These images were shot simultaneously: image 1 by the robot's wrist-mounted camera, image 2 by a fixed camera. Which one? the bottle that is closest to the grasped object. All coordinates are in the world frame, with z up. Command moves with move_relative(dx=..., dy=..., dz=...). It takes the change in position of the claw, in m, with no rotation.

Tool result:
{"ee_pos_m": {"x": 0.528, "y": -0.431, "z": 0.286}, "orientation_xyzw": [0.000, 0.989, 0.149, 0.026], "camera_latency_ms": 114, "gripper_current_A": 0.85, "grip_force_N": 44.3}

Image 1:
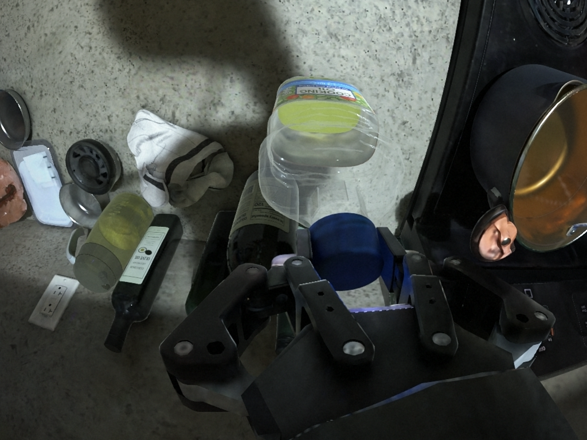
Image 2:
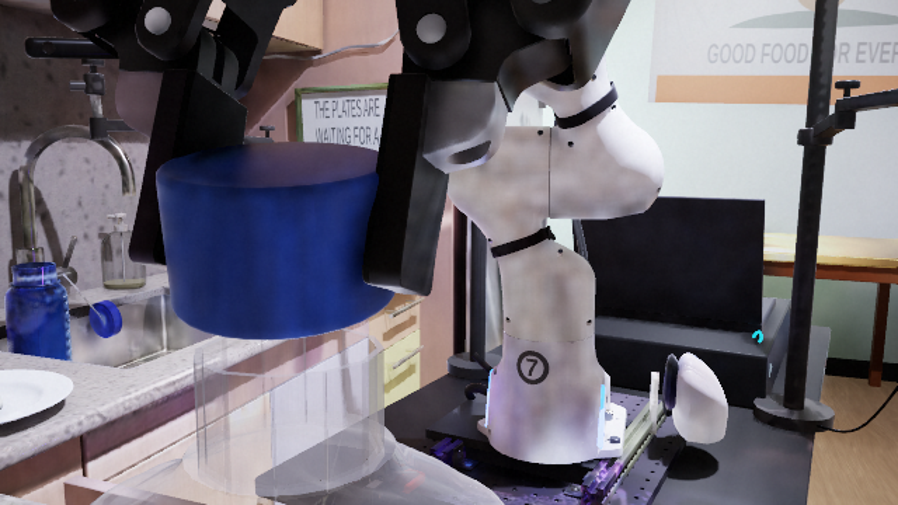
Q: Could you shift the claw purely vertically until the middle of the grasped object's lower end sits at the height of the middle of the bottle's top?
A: move_relative(dx=0.000, dy=0.000, dz=-0.011)
